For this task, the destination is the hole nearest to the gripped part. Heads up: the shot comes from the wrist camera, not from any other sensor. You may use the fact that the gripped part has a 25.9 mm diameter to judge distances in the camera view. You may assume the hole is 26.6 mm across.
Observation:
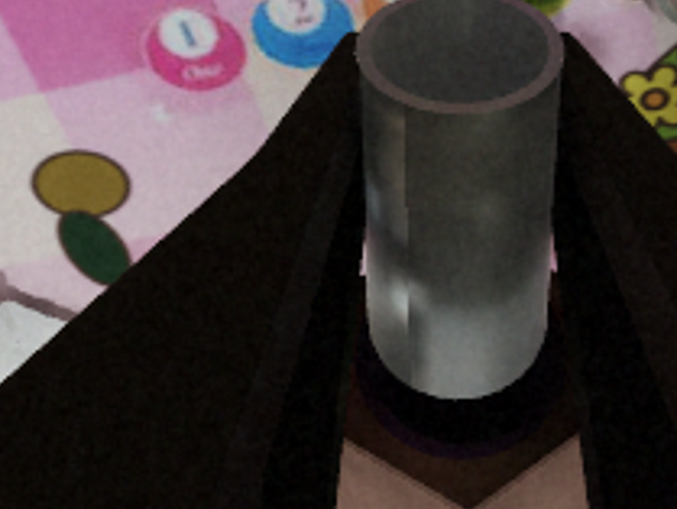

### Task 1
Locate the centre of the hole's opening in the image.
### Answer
[460, 346]
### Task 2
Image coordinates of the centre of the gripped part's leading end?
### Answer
[457, 311]
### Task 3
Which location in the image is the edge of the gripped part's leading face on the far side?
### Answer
[456, 238]
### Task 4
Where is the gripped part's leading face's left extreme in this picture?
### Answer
[368, 310]
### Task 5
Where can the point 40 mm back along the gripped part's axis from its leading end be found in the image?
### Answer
[459, 88]
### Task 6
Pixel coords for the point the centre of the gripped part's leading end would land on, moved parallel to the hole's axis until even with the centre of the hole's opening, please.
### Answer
[457, 327]
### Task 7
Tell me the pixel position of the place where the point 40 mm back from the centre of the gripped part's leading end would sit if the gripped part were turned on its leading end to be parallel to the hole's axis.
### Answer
[454, 92]
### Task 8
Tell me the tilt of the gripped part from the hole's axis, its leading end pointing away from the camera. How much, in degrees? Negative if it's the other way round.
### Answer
-1
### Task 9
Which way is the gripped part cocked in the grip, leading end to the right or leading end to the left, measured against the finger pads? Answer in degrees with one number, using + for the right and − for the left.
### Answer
0
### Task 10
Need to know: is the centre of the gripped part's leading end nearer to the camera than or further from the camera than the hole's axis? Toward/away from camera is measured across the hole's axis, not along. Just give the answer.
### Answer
Further
